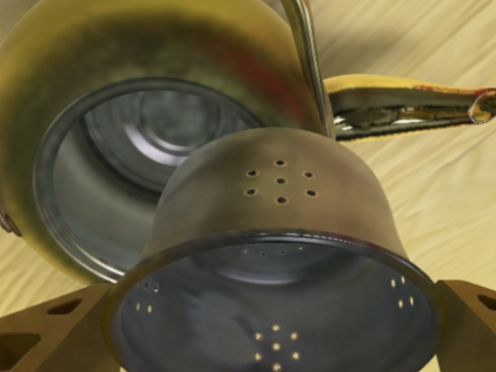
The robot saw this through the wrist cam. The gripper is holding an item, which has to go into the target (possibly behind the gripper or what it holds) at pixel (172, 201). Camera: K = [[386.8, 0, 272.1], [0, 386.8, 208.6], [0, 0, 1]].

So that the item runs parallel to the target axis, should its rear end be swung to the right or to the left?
Right
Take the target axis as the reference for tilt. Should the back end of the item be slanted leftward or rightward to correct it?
It should be slanted rightward.
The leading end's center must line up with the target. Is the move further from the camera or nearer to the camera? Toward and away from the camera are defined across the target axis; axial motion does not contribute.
Further
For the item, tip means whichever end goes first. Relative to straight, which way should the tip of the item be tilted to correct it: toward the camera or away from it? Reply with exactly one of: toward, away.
away
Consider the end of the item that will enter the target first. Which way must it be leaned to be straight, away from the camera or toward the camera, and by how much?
Away from the camera, 10°
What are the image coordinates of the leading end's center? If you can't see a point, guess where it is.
[273, 215]
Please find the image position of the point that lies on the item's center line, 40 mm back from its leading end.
[275, 337]
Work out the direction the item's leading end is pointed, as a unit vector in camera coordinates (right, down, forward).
[-0.01, -0.68, 0.74]
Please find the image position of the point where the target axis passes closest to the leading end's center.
[169, 229]
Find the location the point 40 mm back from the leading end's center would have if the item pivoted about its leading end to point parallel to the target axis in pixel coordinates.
[303, 316]
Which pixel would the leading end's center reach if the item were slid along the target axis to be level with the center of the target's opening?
[265, 189]
